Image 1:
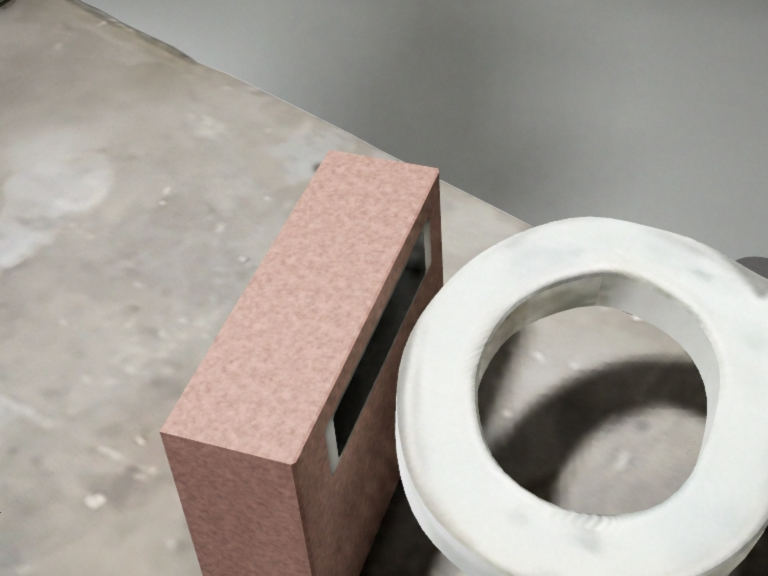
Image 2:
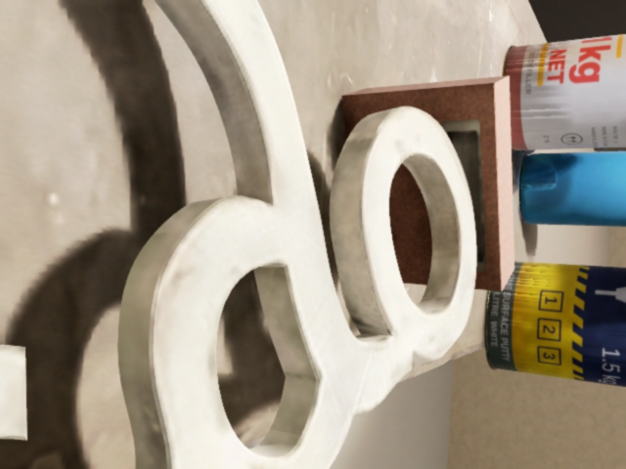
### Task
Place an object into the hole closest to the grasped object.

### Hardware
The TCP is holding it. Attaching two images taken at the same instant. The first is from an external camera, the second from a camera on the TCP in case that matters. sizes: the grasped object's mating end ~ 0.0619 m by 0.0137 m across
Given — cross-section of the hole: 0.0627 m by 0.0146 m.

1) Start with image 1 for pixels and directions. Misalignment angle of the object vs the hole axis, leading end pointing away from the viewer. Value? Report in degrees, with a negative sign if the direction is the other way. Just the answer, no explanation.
-9

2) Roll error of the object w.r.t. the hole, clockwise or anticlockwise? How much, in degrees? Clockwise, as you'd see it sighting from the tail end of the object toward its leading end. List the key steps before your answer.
Across its leading end, its midline runs from [389, 410] to [412, 329]
Matched to the hole, that would run from [390, 405] to [412, 334]
So it's rolled about 10° anticlockwise
Final answer: anticlockwise, 10°

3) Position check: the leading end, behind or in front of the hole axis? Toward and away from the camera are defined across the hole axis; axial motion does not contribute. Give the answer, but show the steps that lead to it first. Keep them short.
Image 1: leading end at [401, 368], hole at [383, 338]
Image 2: leading end at [455, 188], hole at [464, 198]
Let g be the gap along the axis, d the offset away from image 1's camera, and s the offset downward in image 1
s ≈ 6.2 mm
In image 1 it looks 5.6 mm out along the axis: 0.96 g + 0.27 d = 5.6
In image 2 it looks -0.2 mm out along the axis: 0.37 g + 0.92 d - 0.07 s = -0.2
Solving: g = 6.5 mm, d = -2.4 mm
Final answer: in front

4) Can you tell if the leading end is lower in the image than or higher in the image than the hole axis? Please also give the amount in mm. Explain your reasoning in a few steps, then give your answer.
Leading end at [401, 368], hole at [383, 338]
Gap along the axis ≈ 6.5 mm
Pushed straight in, it lands at [375, 363]
Its miss has a component of 26.3 px toward the bottom of the picture
Scale that way ≈ 4.28 px/mm
Offset = 26.3 / 4.28 = 6.1 mm
Final answer: lower, 6.1 mm

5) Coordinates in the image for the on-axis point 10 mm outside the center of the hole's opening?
[423, 346]

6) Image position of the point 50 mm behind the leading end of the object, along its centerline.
[615, 417]

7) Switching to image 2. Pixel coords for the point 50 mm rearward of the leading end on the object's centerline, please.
[405, 232]

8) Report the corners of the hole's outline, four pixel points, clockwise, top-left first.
[445, 131], [477, 130], [483, 262], [453, 260]

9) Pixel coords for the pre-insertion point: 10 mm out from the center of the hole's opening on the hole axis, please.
[458, 204]

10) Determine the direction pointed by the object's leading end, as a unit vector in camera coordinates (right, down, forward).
[0.56, -0.40, 0.72]

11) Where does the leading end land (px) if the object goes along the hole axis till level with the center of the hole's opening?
[459, 185]

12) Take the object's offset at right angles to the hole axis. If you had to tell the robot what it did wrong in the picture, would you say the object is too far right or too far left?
I'd say it's too far left.

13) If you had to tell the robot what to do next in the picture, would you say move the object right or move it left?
I'd say move it right.
